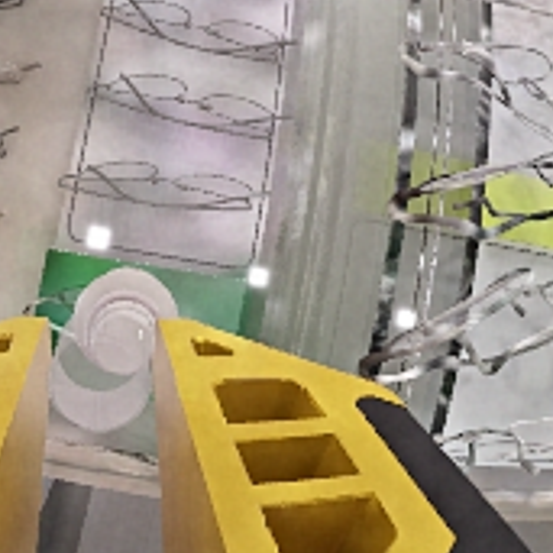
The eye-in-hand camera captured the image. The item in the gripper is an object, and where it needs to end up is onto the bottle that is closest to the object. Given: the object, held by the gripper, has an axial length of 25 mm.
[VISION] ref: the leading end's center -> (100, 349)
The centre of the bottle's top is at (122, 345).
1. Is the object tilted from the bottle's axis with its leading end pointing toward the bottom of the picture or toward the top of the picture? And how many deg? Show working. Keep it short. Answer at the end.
Leading end at (100, 349)
20 mm back along its center line: (99, 377)
If it were straight, that would be at (92, 366)
The difference has a component of 10.7 px toward the bottom of the picture
At about 6.2 px/mm, that's 10.7 / 6.2 = 1.7 mm
Its back end leans asin(1.7 / 20) = 5° that way, so its leading end points toward the top of the picture
So: up, 5°

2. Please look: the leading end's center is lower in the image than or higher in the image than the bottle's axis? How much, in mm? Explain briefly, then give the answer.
Leading end at (100, 349), bottle at (122, 345)
Gap along the axis ≈ 7.4 mm
Pushed straight on, it lands at (103, 344)
Its miss has a component of 0.5 px toward the top of the picture
Scale that way ≈ 4.93 px/mm
Offset = 0.5 / 4.93 = 0.1 mm
So: higher, 0.1 mm

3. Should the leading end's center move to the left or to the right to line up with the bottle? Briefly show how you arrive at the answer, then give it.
Leading end at (100, 349), bottle at (122, 345)
Gap along the axis ≈ 7.4 mm
Pushed straight on, it lands at (103, 344)
Its miss has a component of 19.9 px to the left
Scale that way ≈ 5.02 px/mm
Offset = 19.9 / 5.02 = 4.0 mm
So: right
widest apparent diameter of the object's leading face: 87 px
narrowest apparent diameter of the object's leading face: 84 px
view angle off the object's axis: 13°
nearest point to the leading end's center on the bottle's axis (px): (121, 350)
